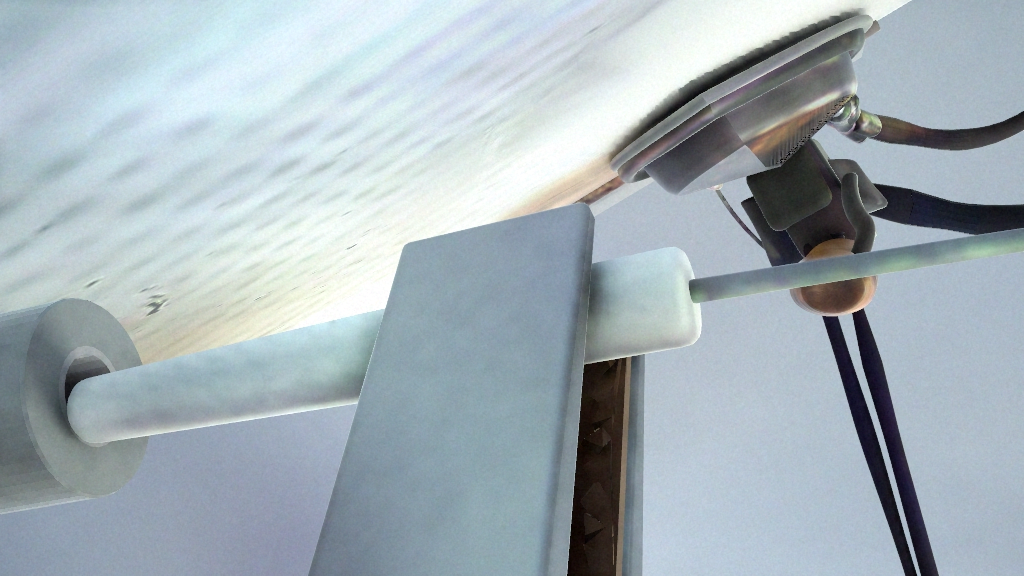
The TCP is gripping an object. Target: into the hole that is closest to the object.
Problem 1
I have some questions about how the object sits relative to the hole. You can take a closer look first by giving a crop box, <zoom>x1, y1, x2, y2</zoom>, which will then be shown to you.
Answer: <zoom>20, 230, 340, 550</zoom>
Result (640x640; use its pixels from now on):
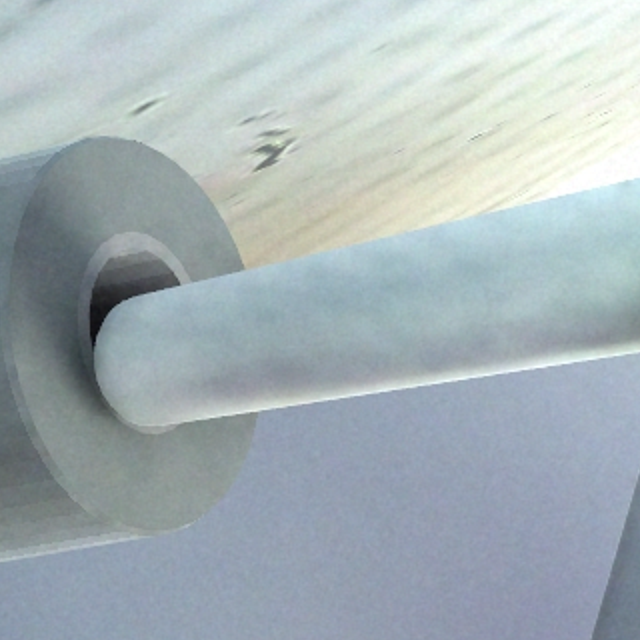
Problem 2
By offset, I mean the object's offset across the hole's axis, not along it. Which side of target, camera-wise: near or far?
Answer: Near.
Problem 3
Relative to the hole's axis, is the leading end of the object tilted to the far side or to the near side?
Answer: Far side
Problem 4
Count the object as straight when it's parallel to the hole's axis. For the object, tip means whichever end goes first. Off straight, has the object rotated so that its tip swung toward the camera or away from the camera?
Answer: Away from the camera
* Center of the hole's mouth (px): [144, 332]
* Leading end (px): [129, 364]
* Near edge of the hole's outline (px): [90, 342]
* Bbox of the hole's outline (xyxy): [89, 247, 196, 417]
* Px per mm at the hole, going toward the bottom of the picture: 12.6
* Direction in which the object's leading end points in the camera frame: [-0.93, 0.19, 0.33]
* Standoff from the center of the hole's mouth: 0.1 cm
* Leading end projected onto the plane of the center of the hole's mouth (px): [114, 367]
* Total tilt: 3 deg
